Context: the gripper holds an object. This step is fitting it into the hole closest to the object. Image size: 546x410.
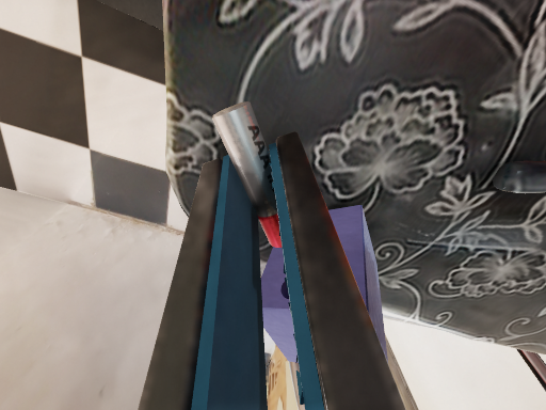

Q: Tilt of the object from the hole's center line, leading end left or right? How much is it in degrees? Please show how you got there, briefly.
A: Leading end at [284, 239]
30 mm back along its center line: [251, 160]
If it were straight, that would be at [245, 161]
The difference has a component of 5.9 px right
At about 3.56 px/mm, that's 5.9 / 3.56 = 1.7 mm
Its back end leans asin(1.7 / 30) = 3° that way, so its leading end points left
So: 3 degrees left

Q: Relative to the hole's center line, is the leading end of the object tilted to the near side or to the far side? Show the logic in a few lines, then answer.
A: Leading end at [284, 239]
30 mm back along its center line: [251, 160]
If it were straight, that would be at [245, 161]
The difference has a component of 1.1 px to the near side
At about 0.86 px/mm, that's 1.1 / 0.86 = 1.3 mm
Its back end leans asin(1.3 / 30) = 2° that way, so its leading end points to the far side
So: Far side

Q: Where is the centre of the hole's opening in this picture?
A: [293, 286]

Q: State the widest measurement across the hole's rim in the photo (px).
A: 28

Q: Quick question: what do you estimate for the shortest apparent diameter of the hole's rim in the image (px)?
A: 22

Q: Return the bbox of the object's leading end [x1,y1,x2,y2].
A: [270, 230, 298, 250]

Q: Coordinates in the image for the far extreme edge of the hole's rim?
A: [289, 277]

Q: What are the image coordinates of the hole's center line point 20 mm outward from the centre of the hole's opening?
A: [274, 250]

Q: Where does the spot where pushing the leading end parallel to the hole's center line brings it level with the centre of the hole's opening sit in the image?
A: [305, 281]
